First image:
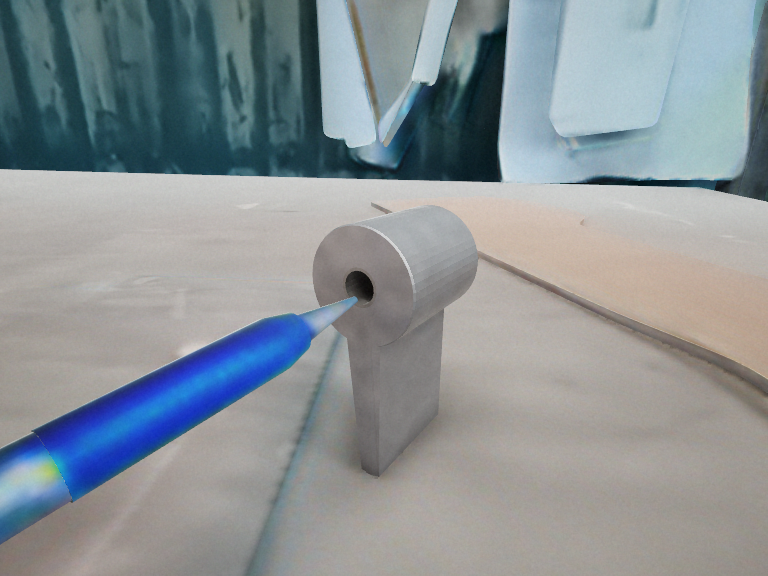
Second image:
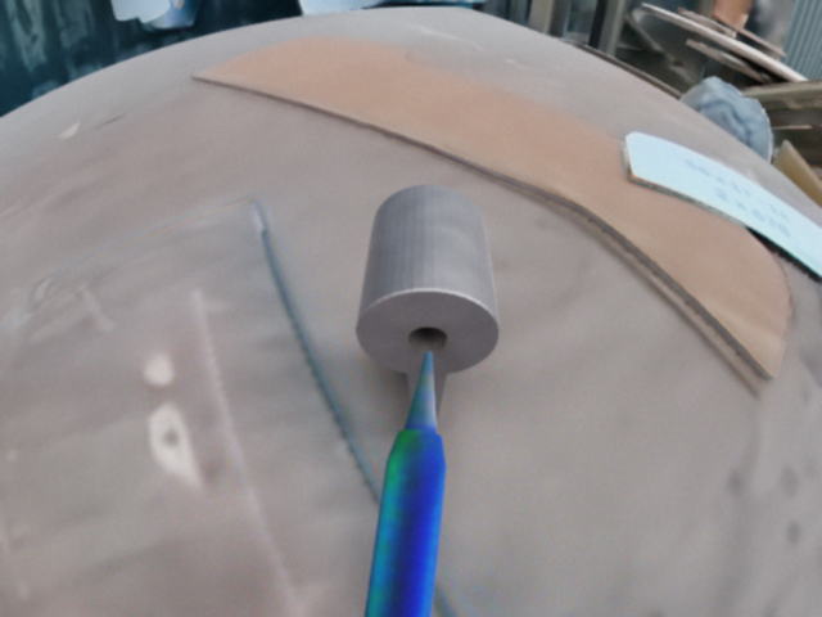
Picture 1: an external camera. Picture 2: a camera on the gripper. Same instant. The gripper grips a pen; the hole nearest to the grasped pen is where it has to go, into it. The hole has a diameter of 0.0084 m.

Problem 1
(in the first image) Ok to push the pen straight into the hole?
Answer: Not yet. Swing the pen's tail end 3° up in the image and 7° towards the camera, pivoting on its leading end. Move the pen 2.1 mm up in the image. Then slide it straight in.
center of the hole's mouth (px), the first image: (359, 287)
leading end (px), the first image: (355, 299)
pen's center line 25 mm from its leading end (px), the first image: (271, 345)
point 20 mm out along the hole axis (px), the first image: (300, 314)
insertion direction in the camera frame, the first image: [0.56, -0.27, 0.78]
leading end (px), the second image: (428, 353)
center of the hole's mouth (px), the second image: (427, 339)
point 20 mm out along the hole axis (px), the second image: (426, 426)
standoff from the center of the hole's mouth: 2.0 mm
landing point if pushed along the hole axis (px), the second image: (428, 345)
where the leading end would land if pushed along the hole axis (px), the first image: (360, 297)
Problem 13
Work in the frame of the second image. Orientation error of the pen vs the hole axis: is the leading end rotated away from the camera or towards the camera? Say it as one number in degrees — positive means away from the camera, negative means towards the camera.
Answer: -5
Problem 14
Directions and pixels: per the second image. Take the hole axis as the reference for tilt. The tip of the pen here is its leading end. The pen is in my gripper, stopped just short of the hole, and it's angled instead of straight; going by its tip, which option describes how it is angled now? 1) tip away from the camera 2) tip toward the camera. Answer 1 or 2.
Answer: 2
